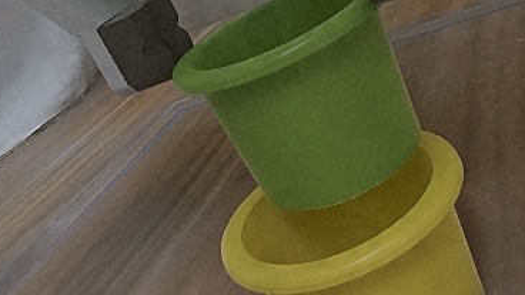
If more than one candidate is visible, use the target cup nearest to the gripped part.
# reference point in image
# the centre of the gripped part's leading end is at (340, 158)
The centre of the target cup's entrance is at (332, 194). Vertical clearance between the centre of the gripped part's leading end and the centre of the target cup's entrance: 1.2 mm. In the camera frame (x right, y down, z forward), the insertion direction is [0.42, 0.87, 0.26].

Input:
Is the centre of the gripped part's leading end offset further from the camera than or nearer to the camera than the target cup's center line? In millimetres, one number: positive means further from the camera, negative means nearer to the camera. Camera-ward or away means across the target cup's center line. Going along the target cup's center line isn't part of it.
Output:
12.1

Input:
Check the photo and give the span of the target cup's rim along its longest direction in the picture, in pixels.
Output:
207

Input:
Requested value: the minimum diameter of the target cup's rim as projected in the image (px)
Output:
95

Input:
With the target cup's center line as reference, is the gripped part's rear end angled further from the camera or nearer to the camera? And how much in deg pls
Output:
1 deg nearer

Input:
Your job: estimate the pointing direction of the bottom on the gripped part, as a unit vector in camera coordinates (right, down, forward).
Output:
[0.43, 0.86, 0.29]

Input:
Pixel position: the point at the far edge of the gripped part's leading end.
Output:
(325, 129)

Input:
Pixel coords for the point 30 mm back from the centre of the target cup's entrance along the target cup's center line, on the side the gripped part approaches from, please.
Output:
(274, 73)

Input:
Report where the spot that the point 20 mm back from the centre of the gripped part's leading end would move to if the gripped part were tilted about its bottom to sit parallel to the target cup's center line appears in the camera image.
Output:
(305, 84)

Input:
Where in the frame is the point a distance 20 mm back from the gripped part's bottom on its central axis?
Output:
(305, 85)

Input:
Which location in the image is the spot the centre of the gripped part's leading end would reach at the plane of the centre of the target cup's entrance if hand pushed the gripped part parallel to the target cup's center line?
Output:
(343, 163)

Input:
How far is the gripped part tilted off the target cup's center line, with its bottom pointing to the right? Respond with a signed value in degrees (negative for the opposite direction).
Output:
0

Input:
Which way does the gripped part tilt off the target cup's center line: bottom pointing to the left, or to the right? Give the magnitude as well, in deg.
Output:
0 deg
